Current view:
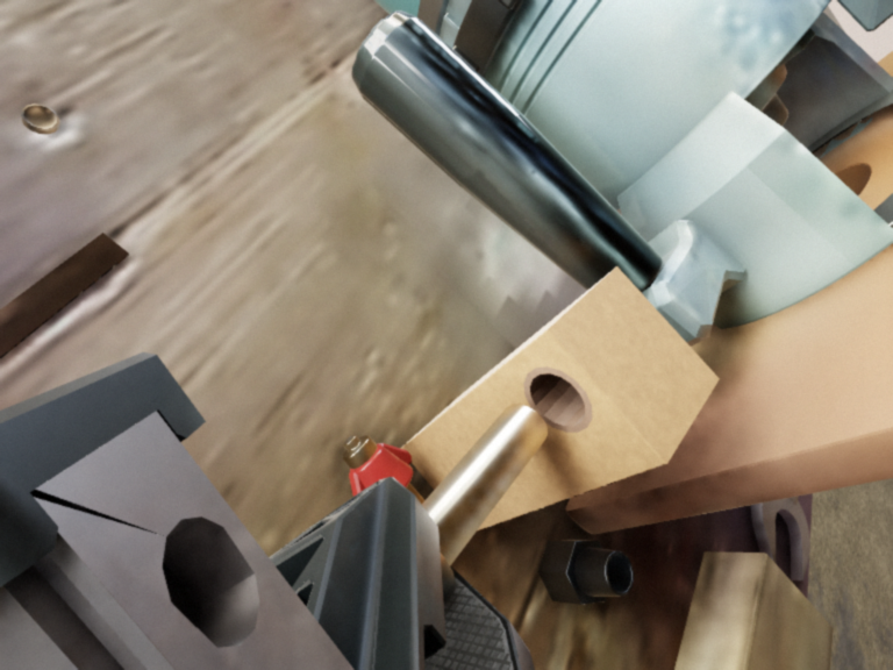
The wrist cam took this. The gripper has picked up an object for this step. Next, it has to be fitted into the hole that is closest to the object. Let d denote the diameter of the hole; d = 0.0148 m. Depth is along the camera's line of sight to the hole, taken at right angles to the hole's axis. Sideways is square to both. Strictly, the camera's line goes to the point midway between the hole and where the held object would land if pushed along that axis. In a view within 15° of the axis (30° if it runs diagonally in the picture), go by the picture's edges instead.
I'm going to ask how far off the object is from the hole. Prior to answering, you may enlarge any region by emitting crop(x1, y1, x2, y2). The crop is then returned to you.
crop(370, 340, 640, 610)
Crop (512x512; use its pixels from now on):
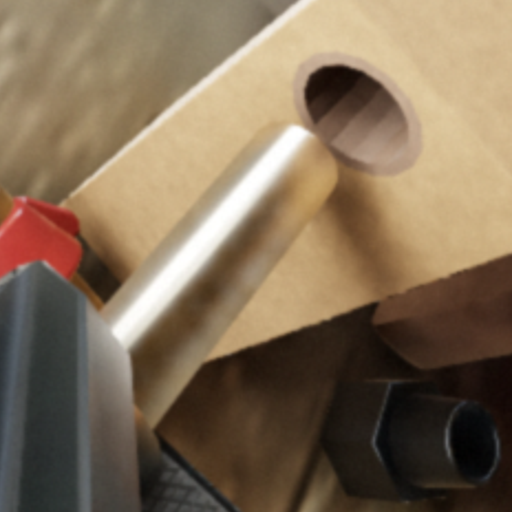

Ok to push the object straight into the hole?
No. Swing the object's tail end 3 degrees left, pivoting on its leading end. Shift the object 0.002 m right and 0.007 m towards the camera. Then guide it straight in.

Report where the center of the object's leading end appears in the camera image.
(297, 156)

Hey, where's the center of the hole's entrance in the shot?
(354, 115)

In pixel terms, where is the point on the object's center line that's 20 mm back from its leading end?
(212, 260)

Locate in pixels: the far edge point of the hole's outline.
(328, 142)

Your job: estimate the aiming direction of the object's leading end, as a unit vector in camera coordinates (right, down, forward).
[0.59, -0.50, 0.63]

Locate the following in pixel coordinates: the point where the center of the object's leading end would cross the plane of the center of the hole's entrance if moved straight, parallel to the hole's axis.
(319, 133)
